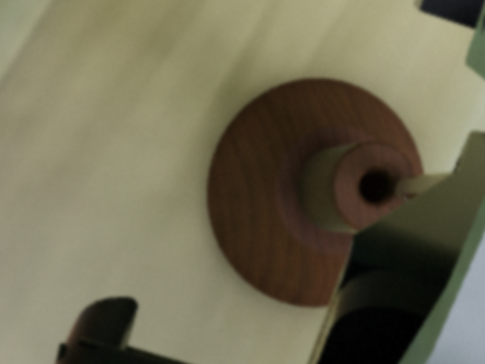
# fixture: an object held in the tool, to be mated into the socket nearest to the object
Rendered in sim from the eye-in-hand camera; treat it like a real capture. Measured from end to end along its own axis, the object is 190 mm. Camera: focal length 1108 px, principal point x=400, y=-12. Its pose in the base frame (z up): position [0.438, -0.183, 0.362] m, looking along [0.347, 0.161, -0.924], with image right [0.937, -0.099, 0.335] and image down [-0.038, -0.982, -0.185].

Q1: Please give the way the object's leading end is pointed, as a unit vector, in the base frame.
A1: [0.22, -0.01, -0.97]

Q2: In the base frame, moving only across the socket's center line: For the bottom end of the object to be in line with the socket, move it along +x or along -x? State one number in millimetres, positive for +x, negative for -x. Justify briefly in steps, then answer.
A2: Move down in the image ≈ -1.2 mm, along [-0.05, -1.00, 0.00]
Move farther from the camera ≈ -8.8 mm, along [1.00, -0.05, 0.00]
x: -1.2 × -0.05 + -8.8 × 1.0 = -8.7 mm
So: -8.7

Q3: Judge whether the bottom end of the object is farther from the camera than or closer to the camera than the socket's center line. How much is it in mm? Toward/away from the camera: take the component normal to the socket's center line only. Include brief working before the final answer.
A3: Leading end at x=407, y=189, socket at x=375, y=187
Gap along the axis ≈ 1.6 mm
Pushed straight in, it lands at x=405, y=189
Its miss has a component of 29.3 px farther from the camera
Scale that way ≈ 3.34 px/mm
Offset = 29.3 / 3.34 = 8.8 mm
So: farther, 8.8 mm

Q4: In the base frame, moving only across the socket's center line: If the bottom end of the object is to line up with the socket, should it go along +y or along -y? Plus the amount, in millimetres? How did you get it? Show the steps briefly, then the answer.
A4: Move down in the image ≈ -1.2 mm, along [-0.05, -1.00, 0.00]
Move farther from the camera ≈ -8.8 mm, along [1.00, -0.05, 0.00]
y: -1.2 × -1.0 + -8.8 × -0.05 = 1.6 mm
So: +y, 1.6 mm

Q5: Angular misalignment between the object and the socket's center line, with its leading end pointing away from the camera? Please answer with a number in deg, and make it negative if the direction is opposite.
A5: 13

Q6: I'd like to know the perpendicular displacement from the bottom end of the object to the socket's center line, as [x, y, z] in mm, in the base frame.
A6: [-8.7, 1.6, 0.0]

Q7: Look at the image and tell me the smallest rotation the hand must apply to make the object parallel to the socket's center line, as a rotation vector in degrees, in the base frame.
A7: [0, 13, 0]

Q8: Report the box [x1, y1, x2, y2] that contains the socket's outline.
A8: [358, 168, 392, 205]

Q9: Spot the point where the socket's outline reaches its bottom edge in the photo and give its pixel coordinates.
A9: x=376, y=205

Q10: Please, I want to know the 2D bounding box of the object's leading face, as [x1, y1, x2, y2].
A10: [395, 177, 418, 201]

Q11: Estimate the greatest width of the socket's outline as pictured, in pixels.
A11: 37 px

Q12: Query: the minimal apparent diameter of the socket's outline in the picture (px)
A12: 34 px

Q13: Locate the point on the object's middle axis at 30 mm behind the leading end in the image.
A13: x=421, y=189

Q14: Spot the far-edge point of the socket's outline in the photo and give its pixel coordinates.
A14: x=392, y=186

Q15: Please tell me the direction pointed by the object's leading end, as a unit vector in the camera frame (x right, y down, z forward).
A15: [-0.12, 0.18, 0.98]

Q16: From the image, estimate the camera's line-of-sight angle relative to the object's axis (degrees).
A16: 7 deg

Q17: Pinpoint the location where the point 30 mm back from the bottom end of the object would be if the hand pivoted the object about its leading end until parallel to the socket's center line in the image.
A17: x=446, y=187

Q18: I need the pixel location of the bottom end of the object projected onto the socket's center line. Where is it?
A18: x=377, y=186

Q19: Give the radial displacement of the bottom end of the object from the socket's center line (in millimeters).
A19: 8.8 mm
